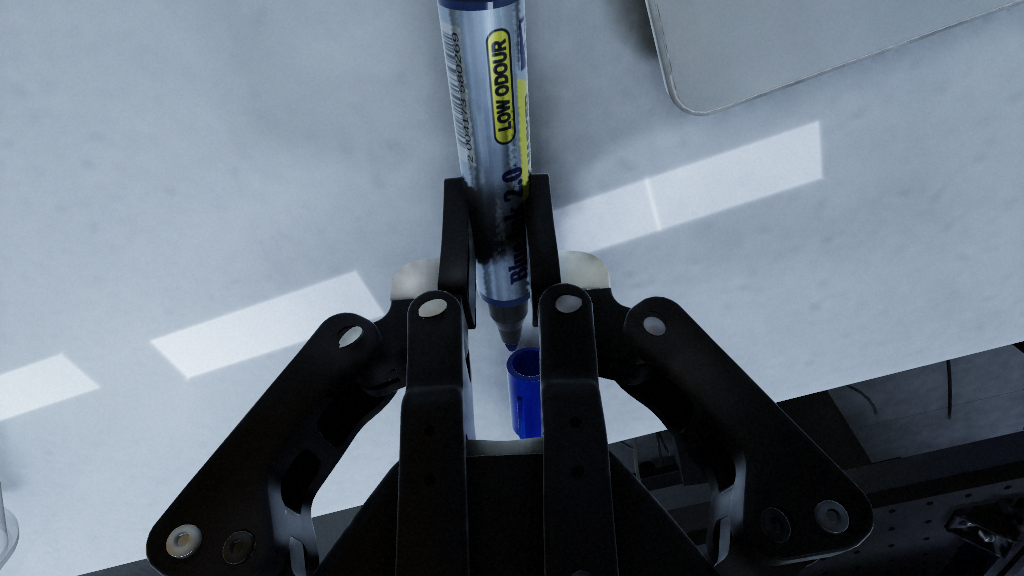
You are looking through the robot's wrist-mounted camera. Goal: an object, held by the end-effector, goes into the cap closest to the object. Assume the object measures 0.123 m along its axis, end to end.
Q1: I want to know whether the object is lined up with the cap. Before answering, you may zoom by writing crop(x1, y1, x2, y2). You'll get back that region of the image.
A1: crop(460, 290, 590, 420)
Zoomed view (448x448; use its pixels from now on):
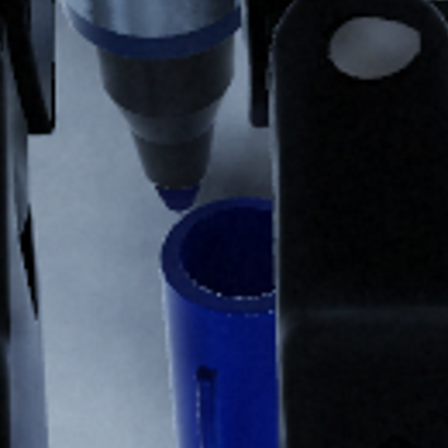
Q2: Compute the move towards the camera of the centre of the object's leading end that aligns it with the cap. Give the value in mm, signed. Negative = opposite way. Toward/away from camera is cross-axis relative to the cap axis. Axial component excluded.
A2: -3.0
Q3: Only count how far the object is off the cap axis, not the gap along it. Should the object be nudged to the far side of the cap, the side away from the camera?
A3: Yes
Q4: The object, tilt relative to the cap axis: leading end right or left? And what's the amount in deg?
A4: 1 degree right
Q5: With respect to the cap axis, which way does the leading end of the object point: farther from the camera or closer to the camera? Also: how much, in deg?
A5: 8 degrees farther
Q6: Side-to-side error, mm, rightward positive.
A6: -6.4 mm
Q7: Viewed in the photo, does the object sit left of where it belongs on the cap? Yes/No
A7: Yes
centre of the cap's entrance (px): (243, 251)
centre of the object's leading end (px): (180, 209)
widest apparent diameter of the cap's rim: 129 px
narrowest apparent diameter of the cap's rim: 90 px
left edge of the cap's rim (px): (179, 254)
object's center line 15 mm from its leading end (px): (171, 109)
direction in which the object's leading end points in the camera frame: [0.06, 0.72, 0.69]
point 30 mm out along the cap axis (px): (236, 26)
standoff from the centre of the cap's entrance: 9.3 mm
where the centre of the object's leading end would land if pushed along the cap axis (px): (184, 274)
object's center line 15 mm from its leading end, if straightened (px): (173, 94)
